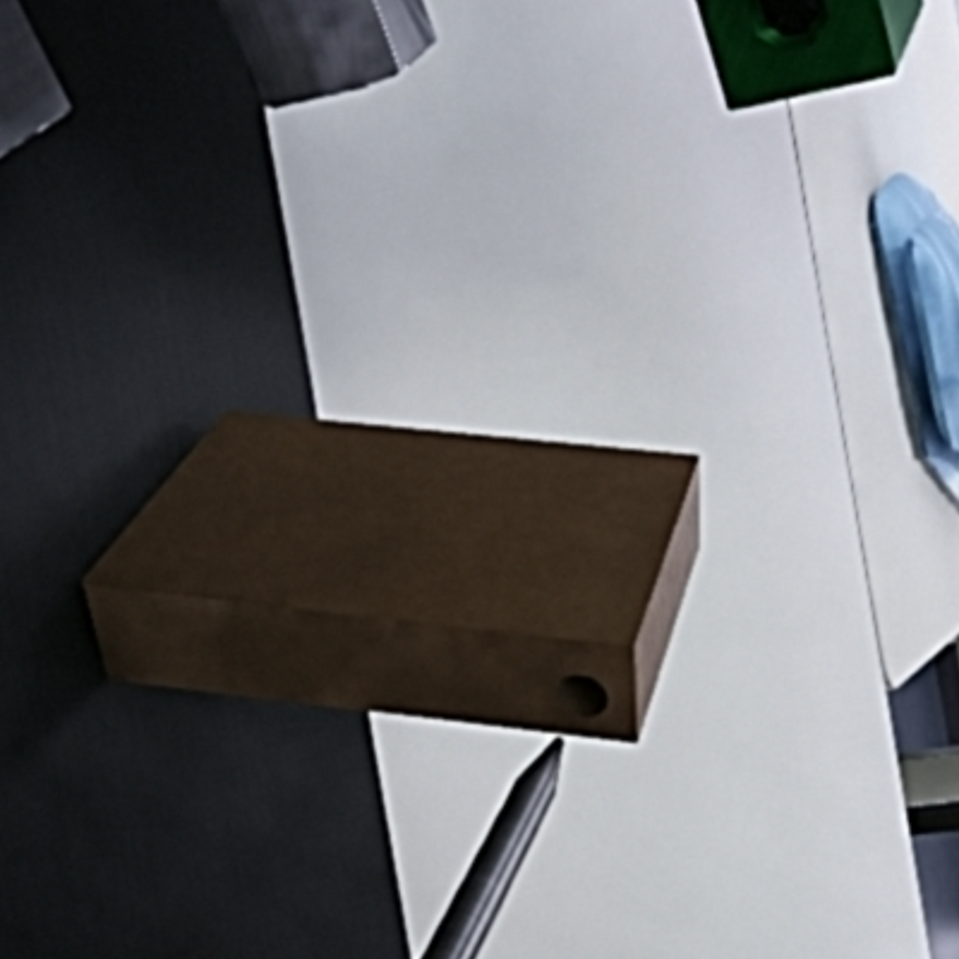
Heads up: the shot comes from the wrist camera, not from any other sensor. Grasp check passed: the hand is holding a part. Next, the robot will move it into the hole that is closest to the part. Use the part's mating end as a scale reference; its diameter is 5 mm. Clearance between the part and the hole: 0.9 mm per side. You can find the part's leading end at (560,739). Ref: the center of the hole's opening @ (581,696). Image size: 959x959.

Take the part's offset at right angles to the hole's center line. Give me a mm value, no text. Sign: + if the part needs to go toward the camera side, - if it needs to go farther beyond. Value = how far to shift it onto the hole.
3.4
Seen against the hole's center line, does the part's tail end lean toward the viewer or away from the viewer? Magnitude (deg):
9° toward
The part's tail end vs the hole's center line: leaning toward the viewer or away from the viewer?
Toward
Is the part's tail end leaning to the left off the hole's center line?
Yes
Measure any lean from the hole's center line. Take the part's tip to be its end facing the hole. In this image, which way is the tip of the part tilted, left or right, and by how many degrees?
Right, 4 degrees
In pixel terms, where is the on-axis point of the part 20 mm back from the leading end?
(512,832)
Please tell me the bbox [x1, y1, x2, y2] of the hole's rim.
[555, 675, 607, 717]
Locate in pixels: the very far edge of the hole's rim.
(574,714)
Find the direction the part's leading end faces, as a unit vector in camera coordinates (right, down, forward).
[0.18, -0.38, 0.91]
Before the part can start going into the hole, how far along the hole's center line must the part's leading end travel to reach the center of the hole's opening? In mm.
4.9 mm
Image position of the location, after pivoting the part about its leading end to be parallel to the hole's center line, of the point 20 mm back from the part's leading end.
(515,856)
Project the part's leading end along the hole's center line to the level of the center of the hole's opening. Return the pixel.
(569,713)
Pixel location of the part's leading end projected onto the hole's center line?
(572,722)
